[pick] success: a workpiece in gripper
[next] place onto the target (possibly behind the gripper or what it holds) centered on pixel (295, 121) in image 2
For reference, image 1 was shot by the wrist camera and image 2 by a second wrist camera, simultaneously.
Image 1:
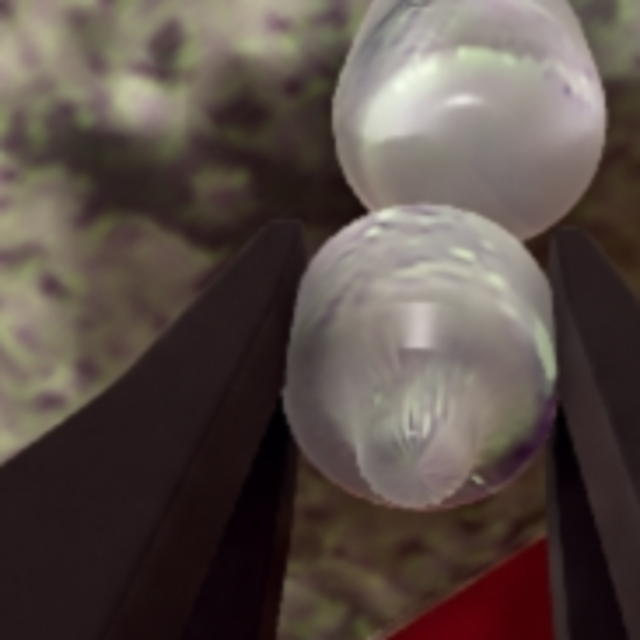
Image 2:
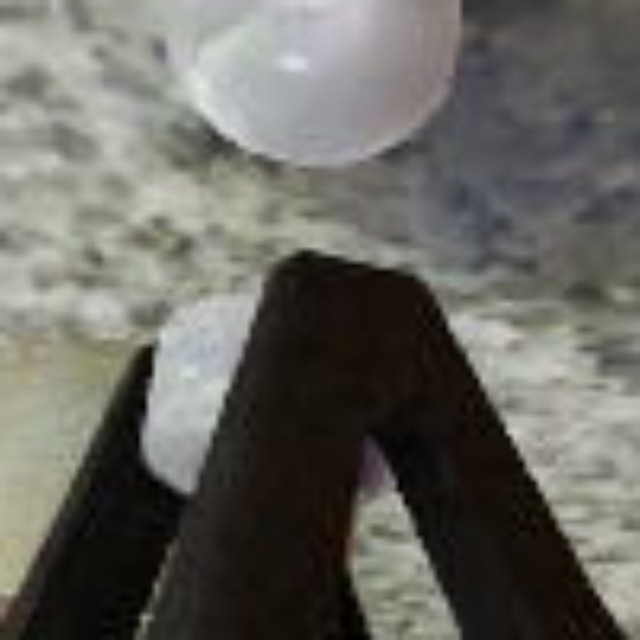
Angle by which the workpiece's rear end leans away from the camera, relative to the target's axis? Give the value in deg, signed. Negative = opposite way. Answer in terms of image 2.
+1
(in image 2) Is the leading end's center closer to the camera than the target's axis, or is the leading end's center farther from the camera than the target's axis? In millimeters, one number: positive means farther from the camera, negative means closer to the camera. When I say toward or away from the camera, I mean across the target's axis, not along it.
+5.5
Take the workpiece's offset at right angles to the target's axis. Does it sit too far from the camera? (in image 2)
Yes.
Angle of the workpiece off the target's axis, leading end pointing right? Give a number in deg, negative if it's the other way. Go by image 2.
-1
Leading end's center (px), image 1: [425, 314]
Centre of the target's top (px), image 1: [468, 159]
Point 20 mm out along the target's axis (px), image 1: [466, 254]
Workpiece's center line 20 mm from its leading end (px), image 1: [414, 461]
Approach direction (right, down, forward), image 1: [0.03, -0.35, 0.94]
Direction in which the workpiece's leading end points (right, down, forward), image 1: [0.03, -0.37, 0.93]
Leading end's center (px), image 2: [286, 347]
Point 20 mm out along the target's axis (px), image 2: [260, 299]
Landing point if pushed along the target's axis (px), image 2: [319, 159]
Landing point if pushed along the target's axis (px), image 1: [433, 205]
